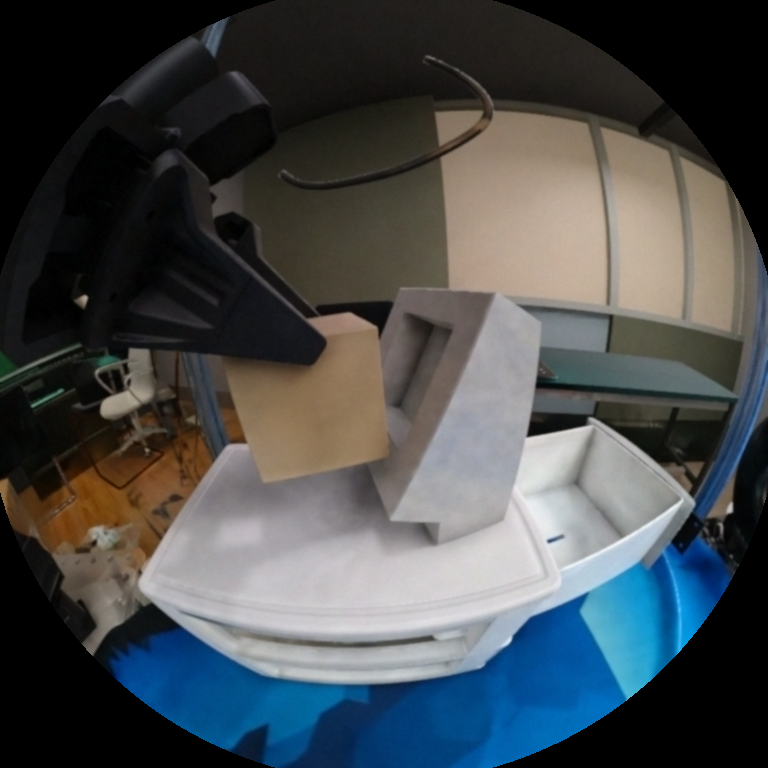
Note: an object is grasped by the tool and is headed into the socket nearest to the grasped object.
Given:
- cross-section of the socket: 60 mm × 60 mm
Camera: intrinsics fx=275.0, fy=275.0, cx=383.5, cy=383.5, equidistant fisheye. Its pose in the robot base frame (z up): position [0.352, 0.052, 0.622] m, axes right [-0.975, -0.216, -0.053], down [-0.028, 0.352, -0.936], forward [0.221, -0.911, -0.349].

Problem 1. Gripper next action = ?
Swing the object's rear end 27° up in the image and 5° towards the camera, pivoting on its leading end. Shift the object 8 mm up in the image and 2 mm towards the camera. Then push it straight in.
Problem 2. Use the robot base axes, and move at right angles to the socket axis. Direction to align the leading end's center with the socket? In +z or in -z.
+z
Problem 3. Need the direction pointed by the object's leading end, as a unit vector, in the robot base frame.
[-0.87, -0.49, 0.04]
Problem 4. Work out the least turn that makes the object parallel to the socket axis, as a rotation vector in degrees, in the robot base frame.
[14, -24, -1]
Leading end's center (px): (367, 376)
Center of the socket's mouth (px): (403, 370)
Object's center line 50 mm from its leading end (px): (268, 395)
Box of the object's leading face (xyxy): [350, 312, 390, 457]
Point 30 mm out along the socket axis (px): (348, 352)
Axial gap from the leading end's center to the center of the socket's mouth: 17 mm
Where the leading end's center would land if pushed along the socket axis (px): (397, 385)
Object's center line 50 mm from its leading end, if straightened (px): (269, 346)
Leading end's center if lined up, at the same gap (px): (373, 360)
